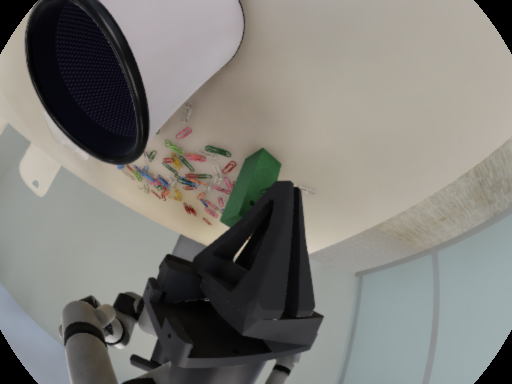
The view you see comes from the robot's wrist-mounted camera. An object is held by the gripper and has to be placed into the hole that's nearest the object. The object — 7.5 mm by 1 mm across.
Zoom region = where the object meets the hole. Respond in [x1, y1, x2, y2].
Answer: [180, 150, 280, 250]
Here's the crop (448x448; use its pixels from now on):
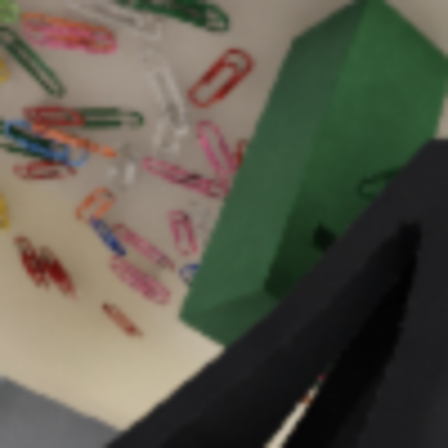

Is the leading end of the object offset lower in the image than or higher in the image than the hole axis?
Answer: Higher

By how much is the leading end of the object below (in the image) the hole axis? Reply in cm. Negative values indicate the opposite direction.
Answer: -0.69

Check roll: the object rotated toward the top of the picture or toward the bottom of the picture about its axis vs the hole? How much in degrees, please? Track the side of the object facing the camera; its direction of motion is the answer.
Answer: Can't tell exactly from this view: somewhere between 2° down and 35° down. I'd look again from closer, or from another side.

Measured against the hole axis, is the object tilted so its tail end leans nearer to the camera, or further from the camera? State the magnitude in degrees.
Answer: Can't tell exactly from this view: somewhere between 22° nearer and 14° further. I'd look again from closer, or from another side.

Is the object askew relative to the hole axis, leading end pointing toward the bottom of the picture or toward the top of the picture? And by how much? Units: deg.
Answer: Hard to tell from this view: somewhere between 35° up and 0°. A closer look or another angle would help.
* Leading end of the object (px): (362, 194)
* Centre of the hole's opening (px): (337, 249)
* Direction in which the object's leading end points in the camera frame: [-0.70, 0.22, 0.68]
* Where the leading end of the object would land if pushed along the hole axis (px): (321, 212)
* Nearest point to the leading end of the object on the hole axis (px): (379, 233)
